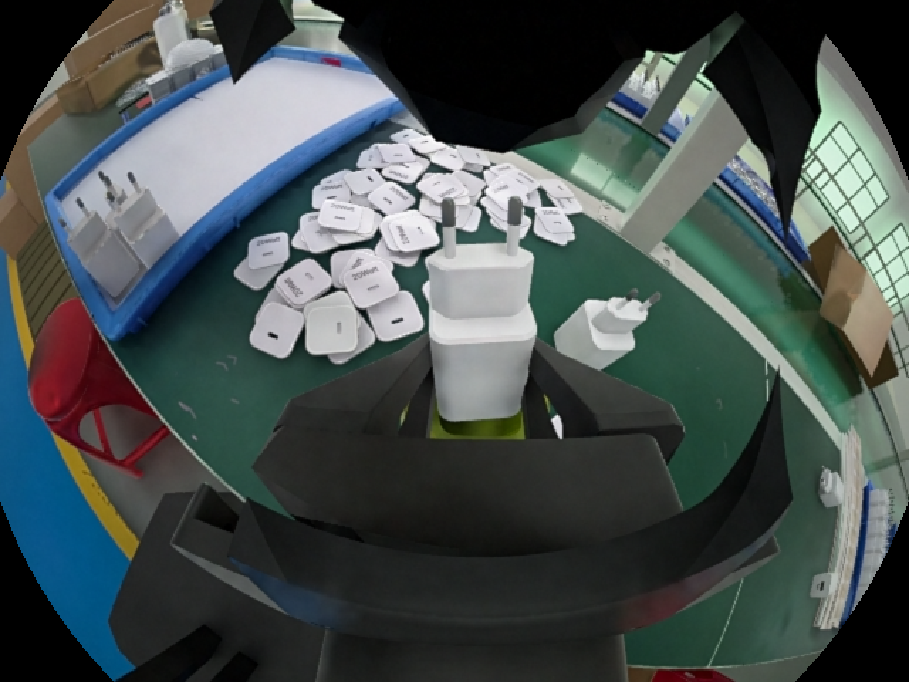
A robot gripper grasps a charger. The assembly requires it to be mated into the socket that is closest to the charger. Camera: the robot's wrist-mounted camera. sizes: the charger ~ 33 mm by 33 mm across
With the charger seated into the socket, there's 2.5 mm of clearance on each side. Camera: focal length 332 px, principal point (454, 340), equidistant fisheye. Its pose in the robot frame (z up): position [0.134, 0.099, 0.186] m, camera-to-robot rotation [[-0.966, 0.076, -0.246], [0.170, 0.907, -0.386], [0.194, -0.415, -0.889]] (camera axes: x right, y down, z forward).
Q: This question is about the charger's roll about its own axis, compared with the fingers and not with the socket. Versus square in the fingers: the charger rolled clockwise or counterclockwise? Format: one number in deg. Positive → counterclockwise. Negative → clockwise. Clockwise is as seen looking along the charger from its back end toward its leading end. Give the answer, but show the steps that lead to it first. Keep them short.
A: Across its leading end, its midline runs from (437, 389) to (515, 384)
Square in the fingers, that would run from (437, 385) to (516, 387)
So it's rolled about 6° counterclockwise
So: 6
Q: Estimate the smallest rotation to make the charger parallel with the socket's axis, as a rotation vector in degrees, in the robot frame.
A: [-22, -9, 0]
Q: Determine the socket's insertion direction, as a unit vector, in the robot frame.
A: [0.00, 0.00, -1.00]
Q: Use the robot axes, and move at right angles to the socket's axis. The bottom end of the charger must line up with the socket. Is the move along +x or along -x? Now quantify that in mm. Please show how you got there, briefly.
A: Move right ≈ 5.2 mm, along [-0.98, 0.17, 0.00]
Move down in the image ≈ -0.1 mm, along [0.17, 0.98, 0.00]
x: 5.2 × -0.98 + -0.1 × 0.17 = -5.1 mm
So: -x, 5.1 mm
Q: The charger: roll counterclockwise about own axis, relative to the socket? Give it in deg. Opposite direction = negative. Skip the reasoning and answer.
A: 2
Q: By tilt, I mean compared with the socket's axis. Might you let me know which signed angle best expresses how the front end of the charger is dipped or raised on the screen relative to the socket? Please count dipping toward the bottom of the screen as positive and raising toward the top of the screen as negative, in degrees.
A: +20°
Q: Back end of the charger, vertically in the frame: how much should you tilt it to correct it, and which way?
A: 20°, down
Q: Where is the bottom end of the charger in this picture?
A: (477, 386)
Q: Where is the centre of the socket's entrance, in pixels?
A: (481, 394)
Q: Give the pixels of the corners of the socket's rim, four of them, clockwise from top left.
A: (441, 352), (518, 359), (521, 436), (438, 434)
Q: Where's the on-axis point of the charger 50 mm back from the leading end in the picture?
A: (480, 288)
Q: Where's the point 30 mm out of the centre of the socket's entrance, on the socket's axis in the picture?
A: (502, 373)
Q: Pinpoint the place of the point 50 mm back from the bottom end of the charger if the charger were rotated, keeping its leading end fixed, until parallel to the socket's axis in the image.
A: (521, 335)
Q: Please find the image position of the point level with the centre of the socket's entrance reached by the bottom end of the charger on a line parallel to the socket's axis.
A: (470, 394)
